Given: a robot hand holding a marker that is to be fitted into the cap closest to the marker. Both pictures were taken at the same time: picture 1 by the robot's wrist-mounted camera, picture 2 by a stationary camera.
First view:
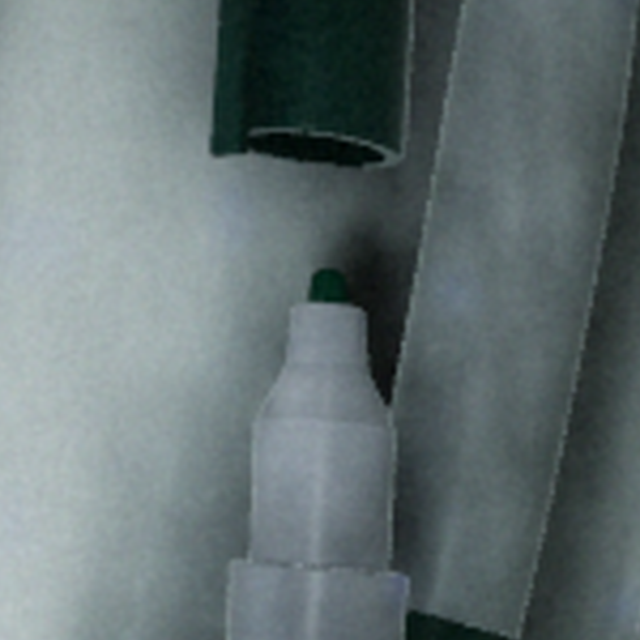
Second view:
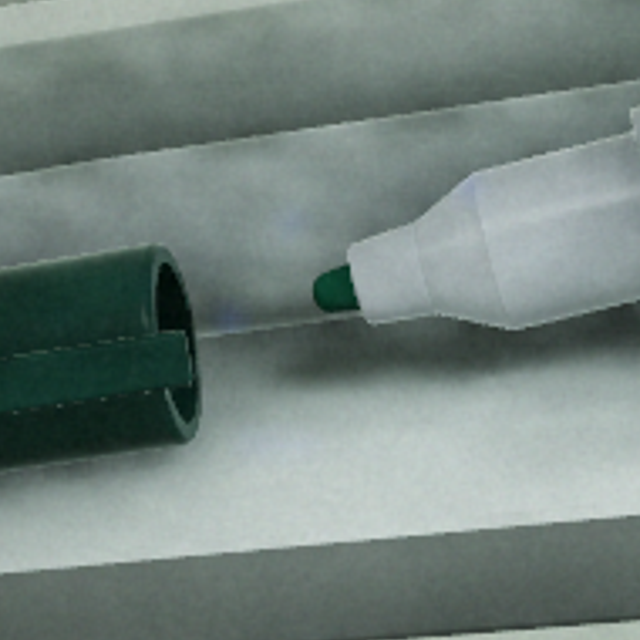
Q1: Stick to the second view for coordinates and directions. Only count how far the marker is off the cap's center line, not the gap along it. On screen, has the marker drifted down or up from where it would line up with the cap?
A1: Up

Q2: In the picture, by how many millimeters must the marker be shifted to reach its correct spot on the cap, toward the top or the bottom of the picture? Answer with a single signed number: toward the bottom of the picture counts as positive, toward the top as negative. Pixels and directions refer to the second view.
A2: +2.0 mm

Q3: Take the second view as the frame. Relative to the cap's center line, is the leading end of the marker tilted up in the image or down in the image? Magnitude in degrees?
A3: down, 5°

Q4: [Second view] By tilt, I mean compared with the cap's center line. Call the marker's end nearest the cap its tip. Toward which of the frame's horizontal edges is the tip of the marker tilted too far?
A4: Toward the bottom edge

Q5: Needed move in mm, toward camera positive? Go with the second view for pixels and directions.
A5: 1.3 mm

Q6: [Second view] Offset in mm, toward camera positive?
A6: -1.3 mm

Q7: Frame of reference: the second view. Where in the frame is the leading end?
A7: (314, 296)

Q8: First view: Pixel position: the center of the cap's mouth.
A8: (313, 149)

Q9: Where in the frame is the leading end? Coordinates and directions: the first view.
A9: (329, 268)

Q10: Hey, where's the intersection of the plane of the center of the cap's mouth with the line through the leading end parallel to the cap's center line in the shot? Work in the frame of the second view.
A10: (176, 318)

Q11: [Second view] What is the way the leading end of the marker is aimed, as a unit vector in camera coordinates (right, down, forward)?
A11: [-0.95, 0.26, 0.15]

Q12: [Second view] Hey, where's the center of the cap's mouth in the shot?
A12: (177, 342)

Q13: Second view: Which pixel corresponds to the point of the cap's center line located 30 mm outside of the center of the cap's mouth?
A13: (521, 288)

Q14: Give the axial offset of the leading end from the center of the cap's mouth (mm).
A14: 12.2 mm

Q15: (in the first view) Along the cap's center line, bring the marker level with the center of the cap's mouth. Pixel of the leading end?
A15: (338, 151)

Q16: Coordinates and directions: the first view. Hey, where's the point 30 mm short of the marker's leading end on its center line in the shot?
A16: (318, 566)

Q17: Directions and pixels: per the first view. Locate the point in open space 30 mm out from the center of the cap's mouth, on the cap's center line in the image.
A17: (288, 440)
